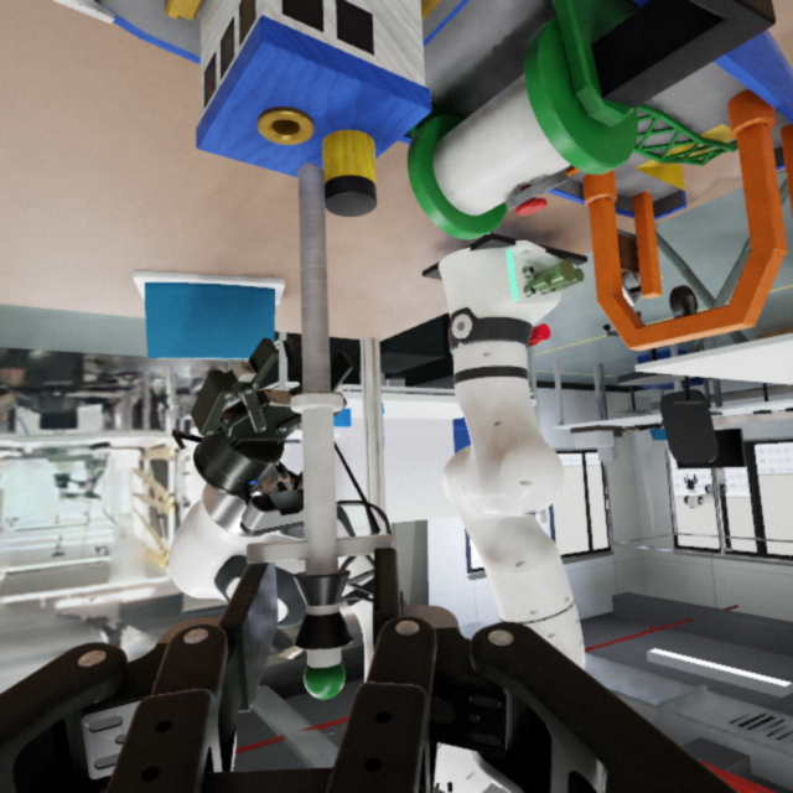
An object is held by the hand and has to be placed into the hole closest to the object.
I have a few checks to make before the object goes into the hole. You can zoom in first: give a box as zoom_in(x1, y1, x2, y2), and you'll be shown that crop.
zoom_in(230, 100, 380, 250)
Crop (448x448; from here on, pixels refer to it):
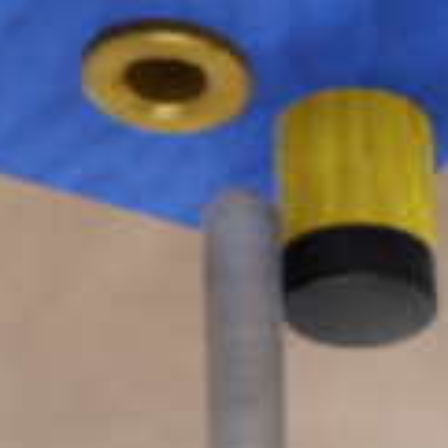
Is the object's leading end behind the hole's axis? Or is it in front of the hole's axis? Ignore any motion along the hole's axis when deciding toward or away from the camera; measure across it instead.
Behind
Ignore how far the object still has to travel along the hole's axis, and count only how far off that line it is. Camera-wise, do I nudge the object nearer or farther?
nearer
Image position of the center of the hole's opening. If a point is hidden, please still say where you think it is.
(165, 88)
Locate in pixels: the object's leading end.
(240, 199)
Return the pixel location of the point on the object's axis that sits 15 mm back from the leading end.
(243, 334)
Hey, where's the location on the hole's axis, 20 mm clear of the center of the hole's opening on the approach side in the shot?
(169, 274)
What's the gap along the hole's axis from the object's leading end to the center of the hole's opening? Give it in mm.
9.8 mm
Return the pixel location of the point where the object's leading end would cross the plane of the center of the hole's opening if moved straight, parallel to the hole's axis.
(238, 111)
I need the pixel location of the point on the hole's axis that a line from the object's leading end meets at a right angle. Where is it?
(167, 178)
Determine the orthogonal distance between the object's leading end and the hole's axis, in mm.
8.0
